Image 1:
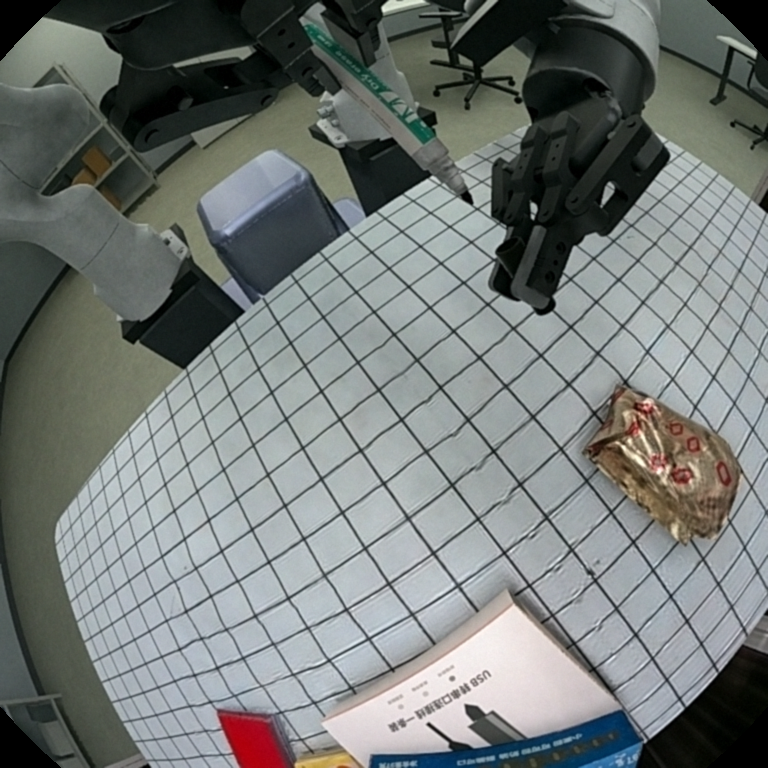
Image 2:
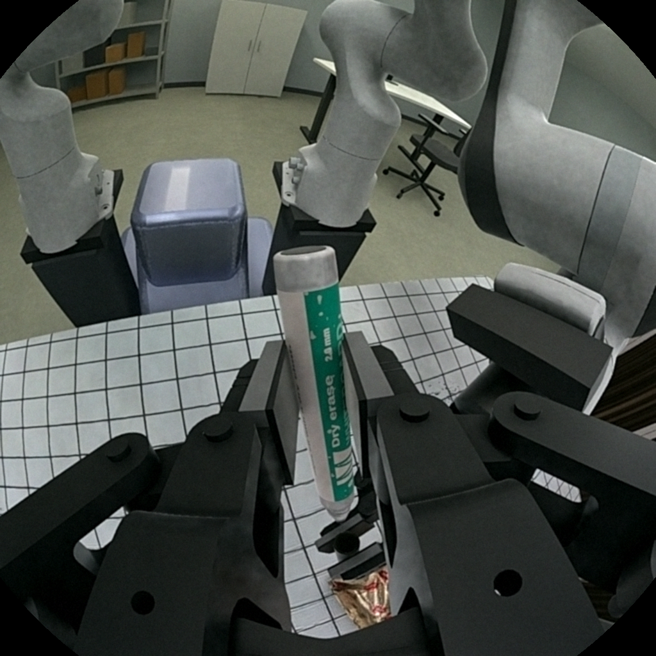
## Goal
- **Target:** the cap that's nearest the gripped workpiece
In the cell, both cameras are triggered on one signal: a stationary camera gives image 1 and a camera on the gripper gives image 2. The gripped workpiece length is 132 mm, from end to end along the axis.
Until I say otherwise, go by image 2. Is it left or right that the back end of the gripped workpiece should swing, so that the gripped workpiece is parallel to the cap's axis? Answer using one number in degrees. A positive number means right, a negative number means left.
1.2
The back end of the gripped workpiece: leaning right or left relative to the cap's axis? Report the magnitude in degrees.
left, 1.2 deg
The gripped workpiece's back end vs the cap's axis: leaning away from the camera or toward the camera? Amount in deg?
away, 2.0 deg
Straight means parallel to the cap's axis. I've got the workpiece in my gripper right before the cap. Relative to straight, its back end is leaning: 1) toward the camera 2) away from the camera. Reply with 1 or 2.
2
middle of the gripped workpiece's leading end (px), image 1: (472, 204)
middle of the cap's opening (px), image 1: (507, 245)
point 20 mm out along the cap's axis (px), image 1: (485, 213)
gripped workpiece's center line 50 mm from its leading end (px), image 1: (405, 126)
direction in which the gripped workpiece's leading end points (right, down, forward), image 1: [0.66, 0.65, 0.38]
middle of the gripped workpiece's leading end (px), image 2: (340, 522)
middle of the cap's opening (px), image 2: (346, 542)
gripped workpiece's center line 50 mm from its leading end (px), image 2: (332, 468)
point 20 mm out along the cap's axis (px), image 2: (345, 530)
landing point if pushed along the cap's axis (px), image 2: (342, 539)
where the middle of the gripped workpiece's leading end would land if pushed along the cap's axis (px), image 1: (502, 246)
